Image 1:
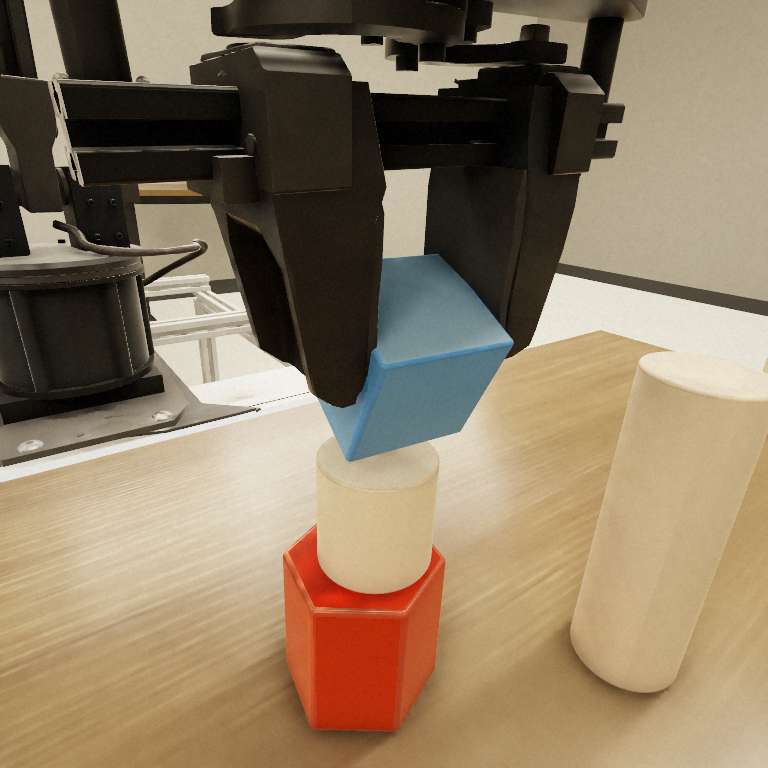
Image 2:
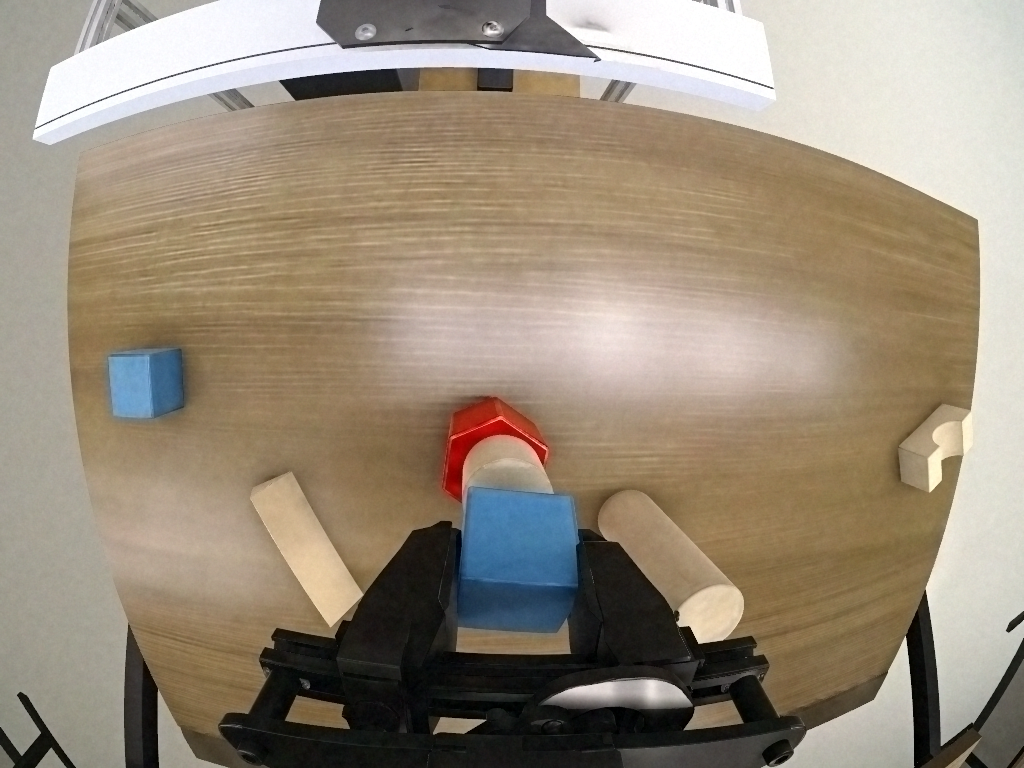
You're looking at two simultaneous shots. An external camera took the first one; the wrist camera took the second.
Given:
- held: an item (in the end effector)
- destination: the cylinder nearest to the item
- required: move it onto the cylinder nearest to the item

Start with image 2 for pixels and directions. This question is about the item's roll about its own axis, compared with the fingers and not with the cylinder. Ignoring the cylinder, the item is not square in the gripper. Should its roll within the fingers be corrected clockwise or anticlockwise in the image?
Anticlockwise
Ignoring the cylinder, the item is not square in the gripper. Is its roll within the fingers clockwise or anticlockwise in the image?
Clockwise
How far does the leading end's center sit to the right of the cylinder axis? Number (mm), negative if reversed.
+0.6
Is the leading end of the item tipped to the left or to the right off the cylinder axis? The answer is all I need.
Right
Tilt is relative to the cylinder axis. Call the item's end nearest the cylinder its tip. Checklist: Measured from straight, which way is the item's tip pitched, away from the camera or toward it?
The tip is pitched 26.1° toward the camera.
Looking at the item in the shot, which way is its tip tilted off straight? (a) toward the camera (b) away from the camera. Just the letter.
a
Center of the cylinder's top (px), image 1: [377, 454]
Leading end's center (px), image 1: [380, 398]
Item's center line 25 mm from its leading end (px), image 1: [411, 316]
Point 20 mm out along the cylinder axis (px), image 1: [380, 376]
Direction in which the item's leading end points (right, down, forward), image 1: [-0.24, 0.65, 0.72]
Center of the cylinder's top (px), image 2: [508, 502]
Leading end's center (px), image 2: [513, 520]
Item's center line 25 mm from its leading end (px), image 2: [513, 598]
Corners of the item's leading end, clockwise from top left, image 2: [467, 483], [574, 494], [552, 551], [459, 542]
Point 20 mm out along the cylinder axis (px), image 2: [513, 531]
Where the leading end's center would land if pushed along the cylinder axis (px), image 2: [509, 501]
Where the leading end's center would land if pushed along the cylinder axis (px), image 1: [378, 453]
